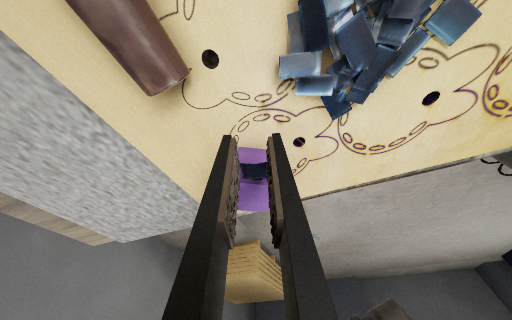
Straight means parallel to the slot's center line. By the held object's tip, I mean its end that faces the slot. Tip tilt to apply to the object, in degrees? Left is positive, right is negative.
+7°
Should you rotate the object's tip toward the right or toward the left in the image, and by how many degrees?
Toward the left, 7°
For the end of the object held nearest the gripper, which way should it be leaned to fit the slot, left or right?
right
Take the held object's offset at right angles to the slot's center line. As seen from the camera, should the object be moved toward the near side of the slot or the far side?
far
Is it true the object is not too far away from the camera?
Yes
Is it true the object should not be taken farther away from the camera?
No
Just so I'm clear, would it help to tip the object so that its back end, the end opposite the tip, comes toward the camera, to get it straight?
No
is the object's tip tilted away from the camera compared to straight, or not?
yes
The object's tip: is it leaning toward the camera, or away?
away
